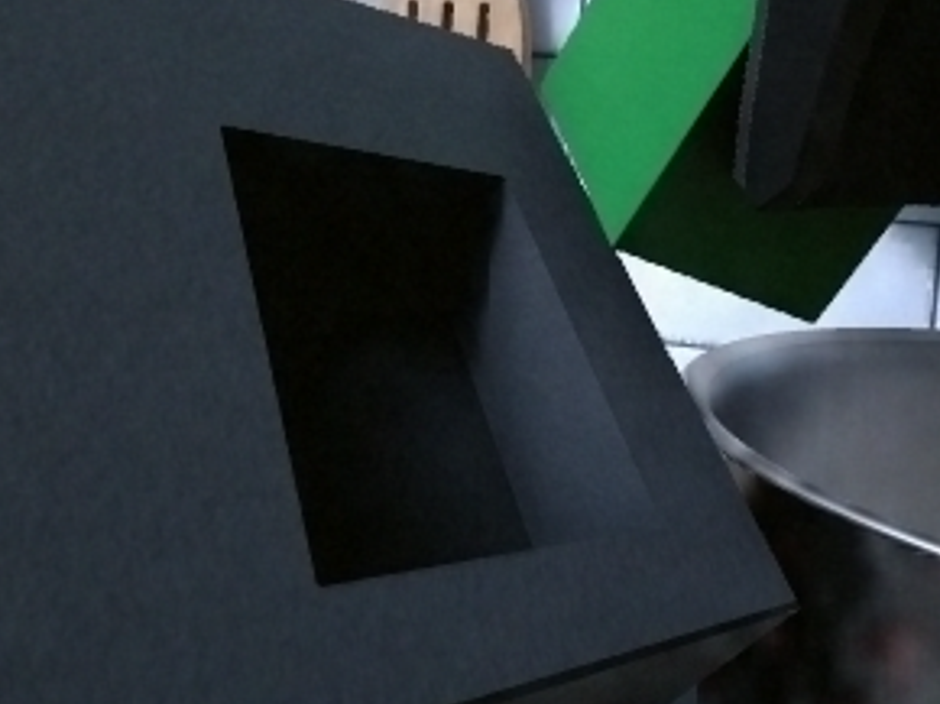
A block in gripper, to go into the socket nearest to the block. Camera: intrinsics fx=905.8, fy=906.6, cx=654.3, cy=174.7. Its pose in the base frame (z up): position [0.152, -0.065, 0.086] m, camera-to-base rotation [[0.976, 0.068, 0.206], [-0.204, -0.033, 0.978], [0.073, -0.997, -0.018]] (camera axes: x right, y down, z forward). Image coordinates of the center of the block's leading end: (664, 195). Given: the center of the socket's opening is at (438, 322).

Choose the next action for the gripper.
Swing the block's tail end 7° right and 9° toward the camera, pivoting on its leading end. Roll it 18° counterclockwise, as seen from its tail end. Move the block 9.3 mm left and 32.8 mm toward the camera. Then guide it straight in.
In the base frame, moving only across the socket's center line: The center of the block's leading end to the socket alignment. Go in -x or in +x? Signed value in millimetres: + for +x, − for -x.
-21.1
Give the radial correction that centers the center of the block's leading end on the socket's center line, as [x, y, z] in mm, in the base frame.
[-21.1, -26.1, -6.1]
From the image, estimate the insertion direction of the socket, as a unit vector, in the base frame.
[-0.43, 0.52, -0.74]
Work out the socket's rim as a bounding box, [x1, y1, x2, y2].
[219, 124, 663, 587]
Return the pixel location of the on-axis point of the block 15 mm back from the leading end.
(735, 88)
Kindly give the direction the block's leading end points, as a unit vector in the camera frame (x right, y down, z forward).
[-0.52, 0.80, 0.29]
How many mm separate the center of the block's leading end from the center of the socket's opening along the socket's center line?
7.3 mm
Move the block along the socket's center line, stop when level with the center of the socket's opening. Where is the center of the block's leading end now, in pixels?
(629, 236)
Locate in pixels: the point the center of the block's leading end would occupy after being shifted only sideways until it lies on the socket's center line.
(479, 269)
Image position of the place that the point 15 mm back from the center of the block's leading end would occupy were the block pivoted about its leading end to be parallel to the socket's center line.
(745, 102)
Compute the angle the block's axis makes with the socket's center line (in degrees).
11°
